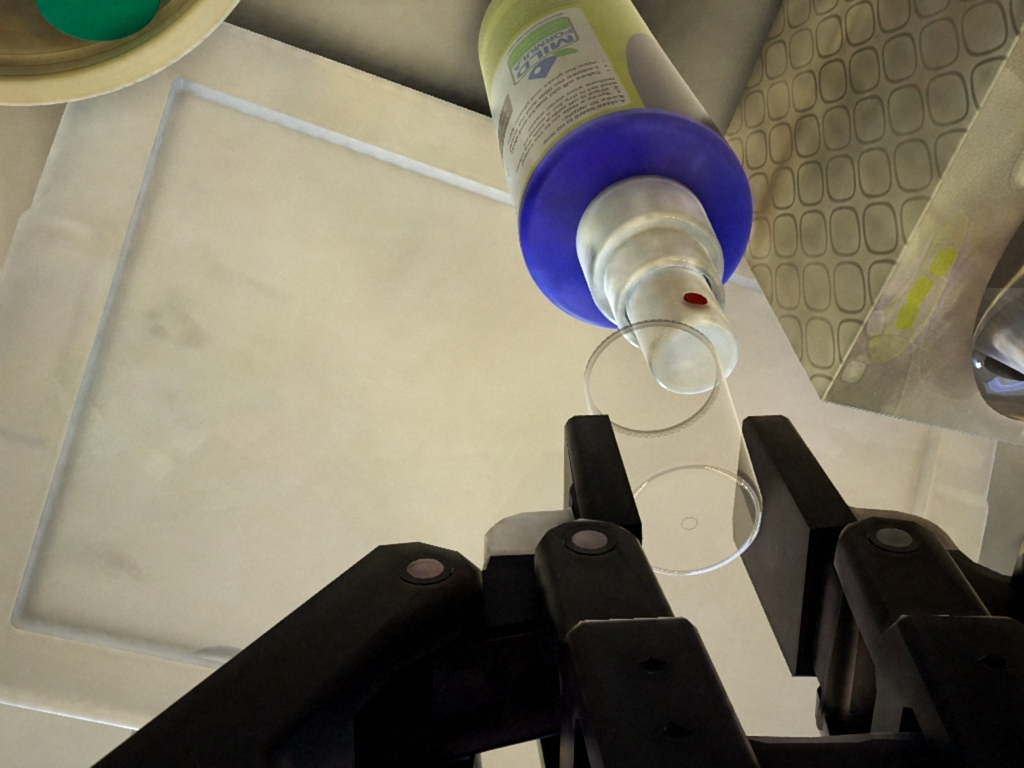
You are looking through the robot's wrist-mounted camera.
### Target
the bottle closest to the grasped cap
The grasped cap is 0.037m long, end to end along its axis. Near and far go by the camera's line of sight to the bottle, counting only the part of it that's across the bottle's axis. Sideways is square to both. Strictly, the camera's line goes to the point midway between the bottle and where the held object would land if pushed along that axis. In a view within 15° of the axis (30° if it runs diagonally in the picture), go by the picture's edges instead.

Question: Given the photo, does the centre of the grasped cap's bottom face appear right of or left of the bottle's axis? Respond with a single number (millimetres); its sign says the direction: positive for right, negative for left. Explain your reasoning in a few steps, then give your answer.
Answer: Leading end at (652, 378), bottle at (695, 358)
Gap along the axis ≈ 9.3 mm
Pushed straight on, it lands at (641, 350)
Its miss has a component of 46.1 px left
Scale that way ≈ 5.79 px/mm
Offset = 46.1 / 5.79 = 8.0 mm
=> -8.0
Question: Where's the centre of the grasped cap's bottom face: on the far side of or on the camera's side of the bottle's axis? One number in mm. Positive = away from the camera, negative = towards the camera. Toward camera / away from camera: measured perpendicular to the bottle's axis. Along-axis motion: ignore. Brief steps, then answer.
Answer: Leading end at (652, 378), bottle at (695, 358)
Gap along the axis ≈ 9.3 mm
Pushed straight on, it lands at (641, 350)
Its miss has a component of 27.6 px towards the camera
Scale that way ≈ 4.74 px/mm
Offset = 27.6 / 4.74 = 5.8 mm
=> -5.8
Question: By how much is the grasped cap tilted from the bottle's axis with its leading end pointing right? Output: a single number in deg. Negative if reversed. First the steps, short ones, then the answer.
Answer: Leading end at (652, 378)
30 mm back along its center line: (681, 492)
If it were straight, that would be at (693, 491)
The difference has a component of 11.3 px left
At about 6.96 px/mm, that's 11.3 / 6.96 = 1.6 mm
Its rear end leans asin(1.6 / 30) = 3° that way, so its leading end points right
=> +3
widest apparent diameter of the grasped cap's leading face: 139 px
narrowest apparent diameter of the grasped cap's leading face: 114 px
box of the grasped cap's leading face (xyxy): [583, 319, 721, 434]
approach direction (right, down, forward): [-0.09, -0.54, 0.83]
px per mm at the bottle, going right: 5.8
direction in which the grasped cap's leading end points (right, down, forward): [-0.04, -0.55, 0.83]
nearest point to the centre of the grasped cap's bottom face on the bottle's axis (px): (707, 387)
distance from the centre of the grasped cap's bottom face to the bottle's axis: 9.9 mm
